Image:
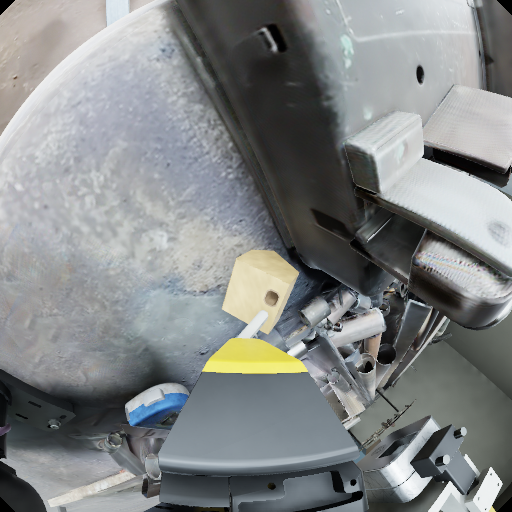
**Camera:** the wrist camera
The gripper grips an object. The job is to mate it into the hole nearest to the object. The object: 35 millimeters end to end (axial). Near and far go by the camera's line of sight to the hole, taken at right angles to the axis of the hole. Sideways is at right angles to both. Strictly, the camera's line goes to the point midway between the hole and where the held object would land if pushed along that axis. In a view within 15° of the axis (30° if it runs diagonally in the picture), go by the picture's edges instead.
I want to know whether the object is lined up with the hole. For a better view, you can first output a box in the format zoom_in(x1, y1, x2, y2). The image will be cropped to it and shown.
zoom_in(220, 260, 320, 360)
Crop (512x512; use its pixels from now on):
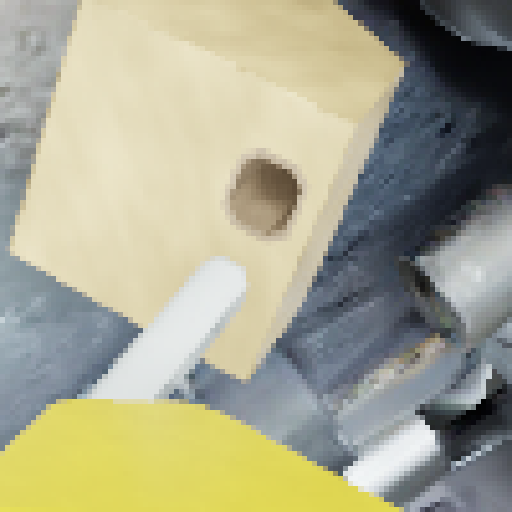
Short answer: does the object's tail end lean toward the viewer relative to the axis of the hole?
no
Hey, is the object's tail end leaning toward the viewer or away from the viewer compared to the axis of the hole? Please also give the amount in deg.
away, 17°
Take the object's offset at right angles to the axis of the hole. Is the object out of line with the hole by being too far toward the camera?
Yes
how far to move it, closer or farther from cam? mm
farther, 5 mm
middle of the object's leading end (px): (230, 275)
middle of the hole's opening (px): (264, 196)
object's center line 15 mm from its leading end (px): (154, 366)
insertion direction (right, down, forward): [0.41, -0.25, 0.88]
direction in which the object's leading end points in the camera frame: [0.53, -0.46, 0.71]
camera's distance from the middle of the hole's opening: 15.8 cm
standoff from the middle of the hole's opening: 25 mm
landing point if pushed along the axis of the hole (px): (305, 185)
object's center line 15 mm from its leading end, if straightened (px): (172, 343)
